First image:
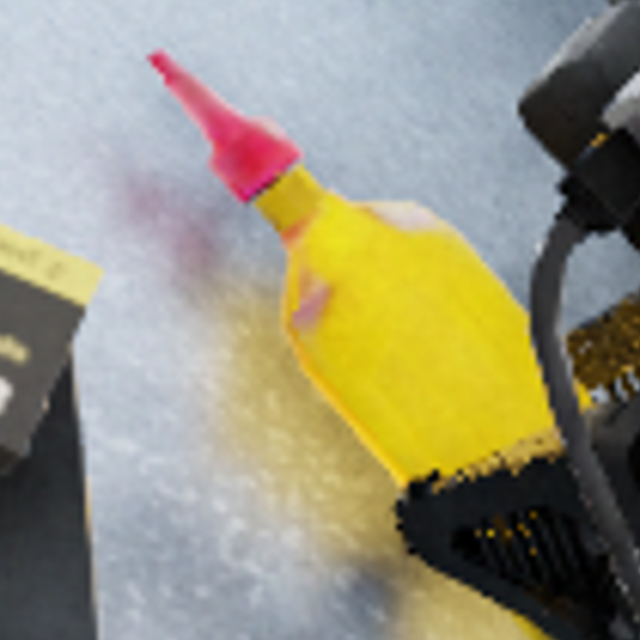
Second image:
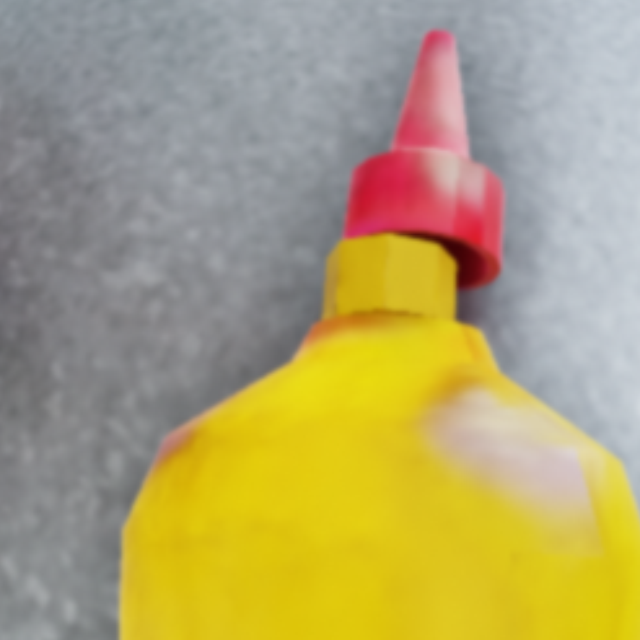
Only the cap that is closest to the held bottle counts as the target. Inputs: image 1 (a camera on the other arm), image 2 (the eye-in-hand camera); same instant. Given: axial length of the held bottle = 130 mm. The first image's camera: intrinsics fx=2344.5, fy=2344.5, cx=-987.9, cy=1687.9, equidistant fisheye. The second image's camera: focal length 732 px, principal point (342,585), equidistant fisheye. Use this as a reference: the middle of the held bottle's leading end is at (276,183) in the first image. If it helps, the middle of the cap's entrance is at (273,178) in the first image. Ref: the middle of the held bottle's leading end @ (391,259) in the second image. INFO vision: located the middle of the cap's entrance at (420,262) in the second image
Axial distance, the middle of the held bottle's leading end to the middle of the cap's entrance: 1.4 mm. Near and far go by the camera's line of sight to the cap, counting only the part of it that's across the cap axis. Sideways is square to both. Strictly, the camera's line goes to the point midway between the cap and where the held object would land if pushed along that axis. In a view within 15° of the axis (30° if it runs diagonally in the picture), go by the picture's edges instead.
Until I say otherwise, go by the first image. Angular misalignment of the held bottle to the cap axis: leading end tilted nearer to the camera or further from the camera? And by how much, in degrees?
nearer, 4 degrees
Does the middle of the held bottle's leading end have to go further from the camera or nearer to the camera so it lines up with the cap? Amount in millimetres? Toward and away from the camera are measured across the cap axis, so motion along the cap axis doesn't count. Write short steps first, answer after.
The first image: leading end at (276,183), cap at (273,178)
The second image: leading end at (391,259), cap at (420,262)
Let g be the gap along the axis, d the offset away from the first image's camera, and s the offset to the right in the first image
s ≈ -0.2 mm
In the first image it looks 1.2 mm out along the axis: 1.0 g + 0.06 d = 1.2
In the second image it looks -3.5 mm across the axis (right is positive): 0.73 d + 0.68 s = -3.5
Solving: g = 1.5 mm, d = -4.6 mm
Final answer: further, 4.6 mm
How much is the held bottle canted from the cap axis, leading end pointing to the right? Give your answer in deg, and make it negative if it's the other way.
-1
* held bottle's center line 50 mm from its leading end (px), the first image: (426,356)
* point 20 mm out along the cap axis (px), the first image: (332,248)
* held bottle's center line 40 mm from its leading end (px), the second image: (370,597)
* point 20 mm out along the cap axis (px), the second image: (402,416)
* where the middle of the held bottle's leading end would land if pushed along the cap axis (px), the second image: (392,249)
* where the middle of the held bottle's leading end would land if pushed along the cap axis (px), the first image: (271,178)
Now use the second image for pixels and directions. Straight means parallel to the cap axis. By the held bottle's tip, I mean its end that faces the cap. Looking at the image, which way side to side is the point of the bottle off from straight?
Left
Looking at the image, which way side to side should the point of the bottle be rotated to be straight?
Right
